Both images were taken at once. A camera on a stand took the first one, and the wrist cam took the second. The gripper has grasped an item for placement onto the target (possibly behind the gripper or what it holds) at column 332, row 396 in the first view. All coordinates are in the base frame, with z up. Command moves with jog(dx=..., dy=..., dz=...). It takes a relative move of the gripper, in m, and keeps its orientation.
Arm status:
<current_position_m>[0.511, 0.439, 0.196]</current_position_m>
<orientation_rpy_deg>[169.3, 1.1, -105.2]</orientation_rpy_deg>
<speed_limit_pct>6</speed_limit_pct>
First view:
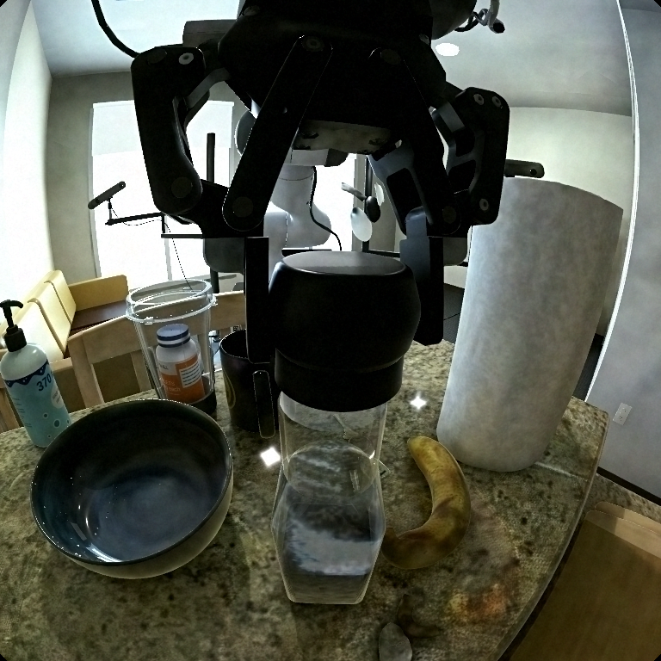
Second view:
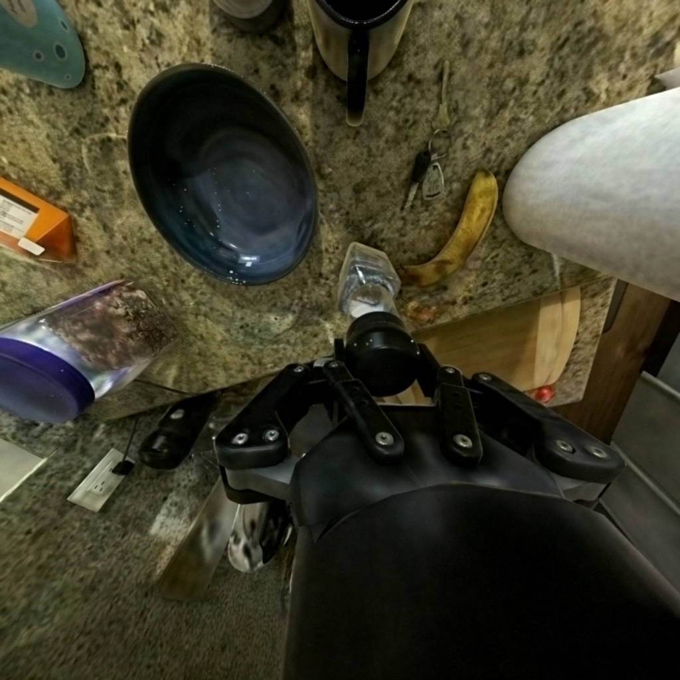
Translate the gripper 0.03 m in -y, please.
jog(dx=0.000, dy=-0.030, dz=0.000)

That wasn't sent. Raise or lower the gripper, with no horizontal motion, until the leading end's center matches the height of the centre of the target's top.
jog(dx=0.000, dy=0.000, dz=-0.013)

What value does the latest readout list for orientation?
[169.3, 1.1, -105.2]
